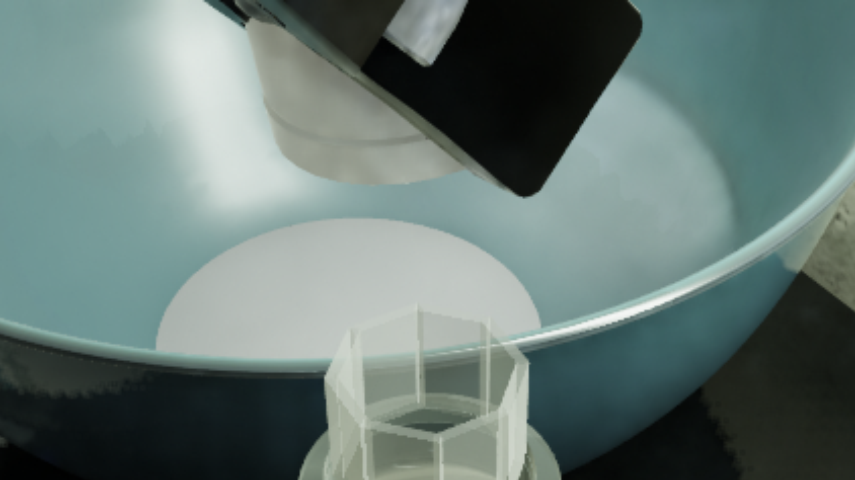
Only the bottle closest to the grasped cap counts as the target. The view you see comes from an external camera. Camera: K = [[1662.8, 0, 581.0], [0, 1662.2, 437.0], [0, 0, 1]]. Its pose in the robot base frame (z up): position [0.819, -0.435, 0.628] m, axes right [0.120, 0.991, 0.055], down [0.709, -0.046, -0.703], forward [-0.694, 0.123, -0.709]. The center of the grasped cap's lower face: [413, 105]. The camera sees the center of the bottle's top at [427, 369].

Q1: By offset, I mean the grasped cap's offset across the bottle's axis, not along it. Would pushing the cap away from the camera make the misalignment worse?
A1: Yes
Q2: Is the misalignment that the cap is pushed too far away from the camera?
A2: Yes
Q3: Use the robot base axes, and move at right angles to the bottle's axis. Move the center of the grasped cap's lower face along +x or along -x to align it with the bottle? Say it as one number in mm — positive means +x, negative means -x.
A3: 1.9
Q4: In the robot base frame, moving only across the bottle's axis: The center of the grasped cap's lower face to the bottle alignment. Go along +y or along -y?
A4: +y
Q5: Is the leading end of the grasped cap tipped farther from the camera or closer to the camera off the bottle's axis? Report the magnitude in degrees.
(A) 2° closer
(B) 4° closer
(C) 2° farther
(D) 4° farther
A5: B
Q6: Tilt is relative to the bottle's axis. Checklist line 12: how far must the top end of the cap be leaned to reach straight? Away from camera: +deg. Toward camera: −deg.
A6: -4°
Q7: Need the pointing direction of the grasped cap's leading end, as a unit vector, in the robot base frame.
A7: [0.07, 0.17, -0.98]
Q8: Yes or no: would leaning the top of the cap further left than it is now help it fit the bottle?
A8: no
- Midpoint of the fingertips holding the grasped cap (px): [463, 46]
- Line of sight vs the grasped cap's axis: 60°
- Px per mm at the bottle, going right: 8.6
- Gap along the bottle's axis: 35.4 mm
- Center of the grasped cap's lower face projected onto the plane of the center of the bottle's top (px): [418, 359]
